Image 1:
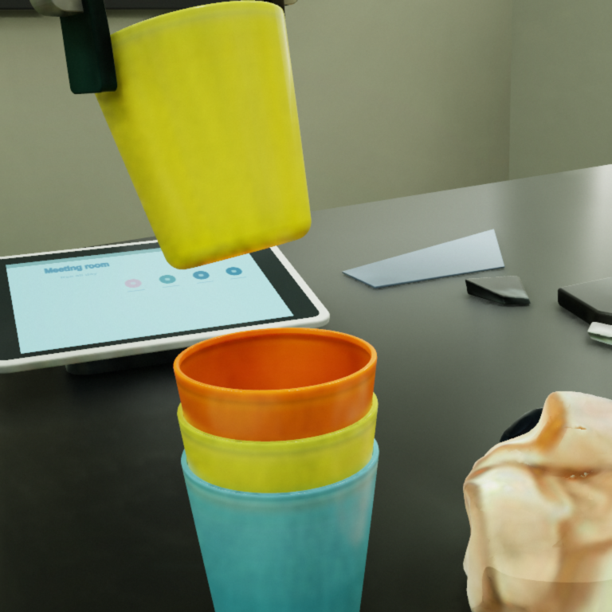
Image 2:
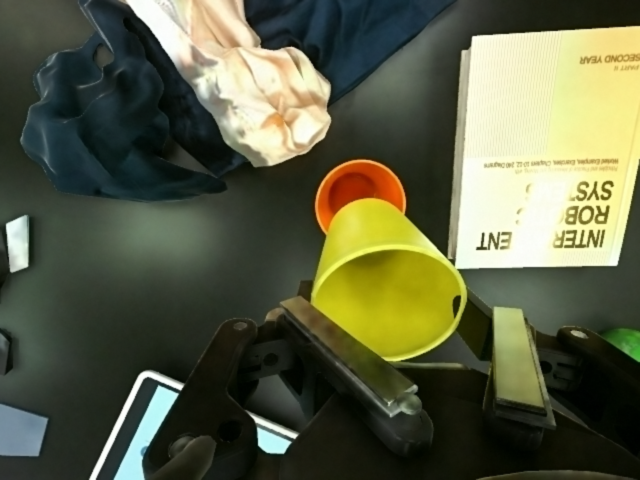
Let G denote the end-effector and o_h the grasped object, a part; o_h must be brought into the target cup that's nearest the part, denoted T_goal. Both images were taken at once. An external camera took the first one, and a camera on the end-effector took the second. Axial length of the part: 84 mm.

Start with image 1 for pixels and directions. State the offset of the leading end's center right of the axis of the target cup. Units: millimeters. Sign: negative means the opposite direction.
-10

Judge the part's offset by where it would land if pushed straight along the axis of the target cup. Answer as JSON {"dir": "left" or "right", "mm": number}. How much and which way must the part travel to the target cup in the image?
{"dir": "right", "mm": 10}

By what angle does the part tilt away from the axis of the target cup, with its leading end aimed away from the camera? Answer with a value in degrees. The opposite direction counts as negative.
-12

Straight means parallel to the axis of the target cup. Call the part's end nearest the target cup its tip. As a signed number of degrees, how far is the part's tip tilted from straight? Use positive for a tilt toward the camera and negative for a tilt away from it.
+12°

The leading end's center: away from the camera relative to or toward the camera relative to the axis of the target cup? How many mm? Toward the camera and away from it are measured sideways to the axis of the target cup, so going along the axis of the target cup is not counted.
Away, 10 mm

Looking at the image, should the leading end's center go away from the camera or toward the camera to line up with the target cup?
Toward
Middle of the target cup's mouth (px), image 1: (275, 356)
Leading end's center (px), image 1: (242, 254)
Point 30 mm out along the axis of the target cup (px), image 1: (271, 279)
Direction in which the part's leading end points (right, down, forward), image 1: [0.26, 0.96, 0.06]
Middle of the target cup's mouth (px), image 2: (360, 206)
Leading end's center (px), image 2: (366, 231)
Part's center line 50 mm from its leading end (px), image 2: (376, 271)
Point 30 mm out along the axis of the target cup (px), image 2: (364, 210)
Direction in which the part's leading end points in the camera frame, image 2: [0.02, -0.50, 0.86]
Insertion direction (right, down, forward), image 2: [0.03, -0.23, 0.97]
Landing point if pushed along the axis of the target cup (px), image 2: (361, 222)
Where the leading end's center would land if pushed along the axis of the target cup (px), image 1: (248, 349)

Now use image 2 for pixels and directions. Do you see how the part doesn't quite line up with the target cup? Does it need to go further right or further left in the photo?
It needs to go further left.

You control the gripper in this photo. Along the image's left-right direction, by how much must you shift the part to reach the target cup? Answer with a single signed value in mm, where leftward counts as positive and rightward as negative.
+1 mm

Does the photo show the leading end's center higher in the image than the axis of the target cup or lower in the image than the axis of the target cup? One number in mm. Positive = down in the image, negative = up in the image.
14
